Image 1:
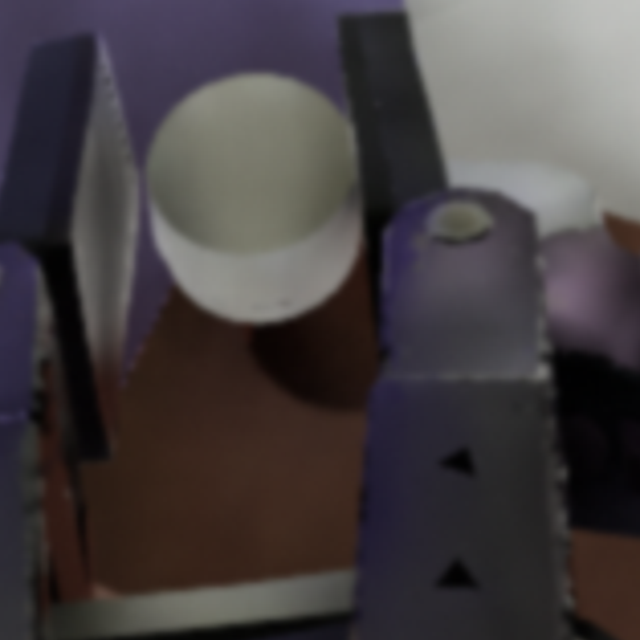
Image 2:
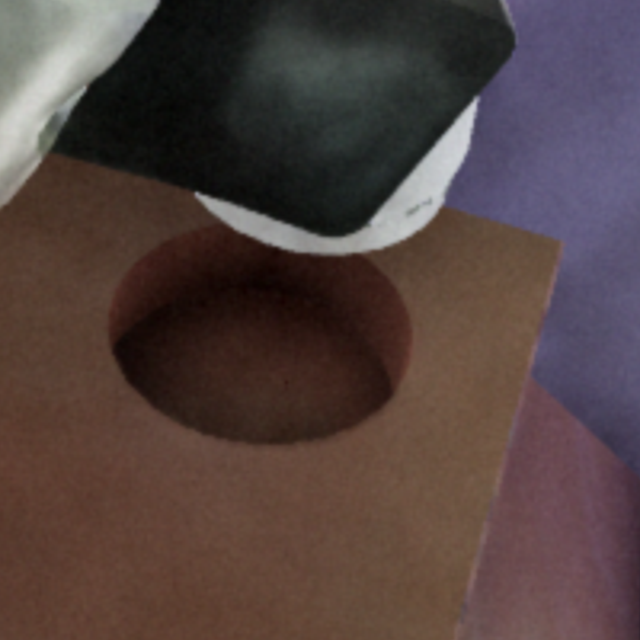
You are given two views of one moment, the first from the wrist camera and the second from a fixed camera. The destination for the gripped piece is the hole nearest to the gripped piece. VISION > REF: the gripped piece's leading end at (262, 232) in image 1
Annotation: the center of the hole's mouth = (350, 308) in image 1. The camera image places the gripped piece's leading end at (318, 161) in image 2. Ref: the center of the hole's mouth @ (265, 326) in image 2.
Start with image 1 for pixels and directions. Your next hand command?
Shift the gripped piece 0.82 cm right and 0.43 cm to the near side. Then push it straight in.
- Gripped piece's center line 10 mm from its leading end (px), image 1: (254, 179)
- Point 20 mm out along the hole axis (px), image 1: (340, 202)
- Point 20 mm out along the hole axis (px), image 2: (305, 140)
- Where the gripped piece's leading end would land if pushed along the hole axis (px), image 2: (299, 247)
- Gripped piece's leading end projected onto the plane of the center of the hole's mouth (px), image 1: (270, 282)

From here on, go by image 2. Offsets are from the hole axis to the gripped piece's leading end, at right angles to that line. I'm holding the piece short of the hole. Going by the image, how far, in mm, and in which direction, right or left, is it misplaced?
1.3 mm, right

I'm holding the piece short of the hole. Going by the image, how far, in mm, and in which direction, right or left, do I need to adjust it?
1.3 mm, left

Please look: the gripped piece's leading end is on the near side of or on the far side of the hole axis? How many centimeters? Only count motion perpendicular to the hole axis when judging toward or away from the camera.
Far side, 0.92 cm
